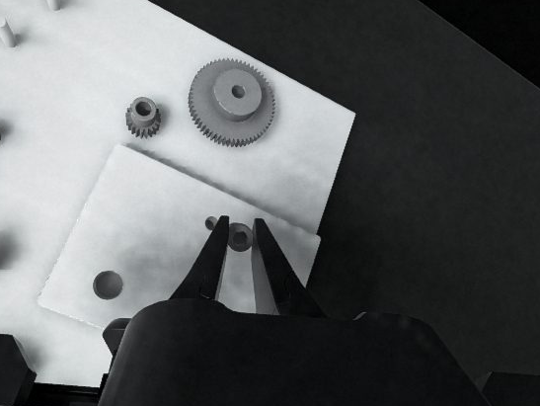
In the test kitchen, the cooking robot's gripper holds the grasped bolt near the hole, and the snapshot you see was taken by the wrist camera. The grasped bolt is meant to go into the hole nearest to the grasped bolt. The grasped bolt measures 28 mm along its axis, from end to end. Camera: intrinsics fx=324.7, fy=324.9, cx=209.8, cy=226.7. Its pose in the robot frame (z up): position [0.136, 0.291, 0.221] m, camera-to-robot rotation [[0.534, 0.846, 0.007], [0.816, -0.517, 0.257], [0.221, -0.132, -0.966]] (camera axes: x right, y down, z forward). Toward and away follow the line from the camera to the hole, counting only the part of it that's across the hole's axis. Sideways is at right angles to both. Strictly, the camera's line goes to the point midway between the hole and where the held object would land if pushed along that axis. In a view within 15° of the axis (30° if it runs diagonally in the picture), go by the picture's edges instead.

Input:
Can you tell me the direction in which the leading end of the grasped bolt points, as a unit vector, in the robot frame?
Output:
[-0.13, 0.31, -0.94]
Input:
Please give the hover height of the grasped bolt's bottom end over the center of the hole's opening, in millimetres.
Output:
30.4 mm
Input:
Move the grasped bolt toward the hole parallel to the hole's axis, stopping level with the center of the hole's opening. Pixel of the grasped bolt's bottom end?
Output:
x=220, y=235
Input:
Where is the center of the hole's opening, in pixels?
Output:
x=212, y=223
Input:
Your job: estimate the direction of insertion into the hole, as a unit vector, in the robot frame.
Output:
[0.00, 0.00, -1.00]
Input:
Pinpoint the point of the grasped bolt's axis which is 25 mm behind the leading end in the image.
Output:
x=239, y=237
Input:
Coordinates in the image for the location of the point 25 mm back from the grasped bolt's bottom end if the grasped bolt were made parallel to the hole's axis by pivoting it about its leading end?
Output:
x=250, y=222
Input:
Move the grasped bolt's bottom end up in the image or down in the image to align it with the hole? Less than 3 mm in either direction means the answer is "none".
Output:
Up
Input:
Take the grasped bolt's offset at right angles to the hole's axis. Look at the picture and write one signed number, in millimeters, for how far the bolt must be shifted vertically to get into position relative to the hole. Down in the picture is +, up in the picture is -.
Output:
-9.3 mm
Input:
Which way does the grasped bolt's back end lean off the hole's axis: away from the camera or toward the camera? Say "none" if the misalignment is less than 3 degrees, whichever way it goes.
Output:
Toward
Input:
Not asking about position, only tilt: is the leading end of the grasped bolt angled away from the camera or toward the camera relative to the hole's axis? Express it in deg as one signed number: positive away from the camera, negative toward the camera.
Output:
18
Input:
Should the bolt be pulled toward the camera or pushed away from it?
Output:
pulled
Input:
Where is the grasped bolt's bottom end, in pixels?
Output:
x=234, y=229
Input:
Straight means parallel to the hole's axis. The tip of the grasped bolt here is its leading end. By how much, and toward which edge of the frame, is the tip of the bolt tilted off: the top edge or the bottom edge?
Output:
9° toward the top edge
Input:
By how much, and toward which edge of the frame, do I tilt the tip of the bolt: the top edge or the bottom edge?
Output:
9° toward the bottom edge
